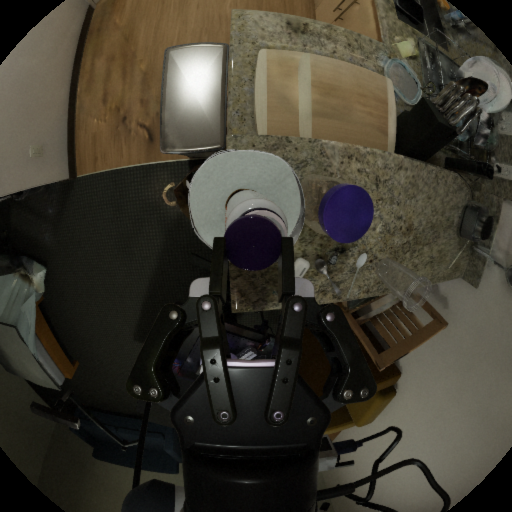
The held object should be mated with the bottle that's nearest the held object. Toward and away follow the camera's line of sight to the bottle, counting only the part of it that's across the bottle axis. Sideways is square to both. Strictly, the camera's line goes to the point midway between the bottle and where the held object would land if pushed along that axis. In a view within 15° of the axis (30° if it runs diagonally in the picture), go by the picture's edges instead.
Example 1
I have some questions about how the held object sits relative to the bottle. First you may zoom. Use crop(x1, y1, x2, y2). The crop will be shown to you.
crop(190, 170, 310, 290)
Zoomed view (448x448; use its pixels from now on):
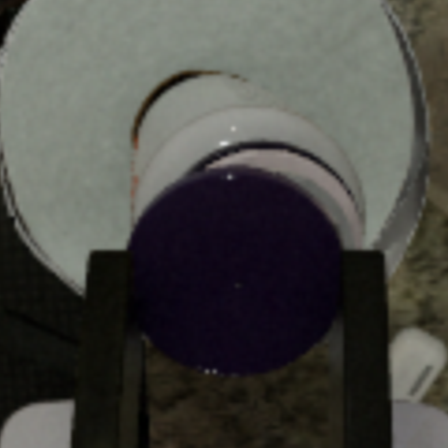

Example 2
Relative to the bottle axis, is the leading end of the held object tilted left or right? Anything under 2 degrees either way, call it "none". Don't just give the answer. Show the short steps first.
Leading end at (234, 270)
10 mm back along its center line: (234, 295)
If it were straight, that would be at (242, 291)
The difference has a component of 9.1 px left
At about 6.19 px/mm, that's 9.1 / 6.19 = 1.5 mm
Its back end leans asin(1.5 / 10) = 9° that way, so its leading end points right
Final answer: right
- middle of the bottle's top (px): (268, 258)
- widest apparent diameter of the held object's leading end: 219 px
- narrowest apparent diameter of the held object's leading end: 199 px
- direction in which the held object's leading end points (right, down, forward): [-0.01, -0.46, 0.89]
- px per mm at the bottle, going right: 5.6
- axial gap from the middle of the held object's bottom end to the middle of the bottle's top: 4.9 mm
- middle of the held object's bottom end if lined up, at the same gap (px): (273, 268)
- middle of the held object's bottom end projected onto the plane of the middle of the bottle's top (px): (231, 260)
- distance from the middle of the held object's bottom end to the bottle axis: 6.7 mm
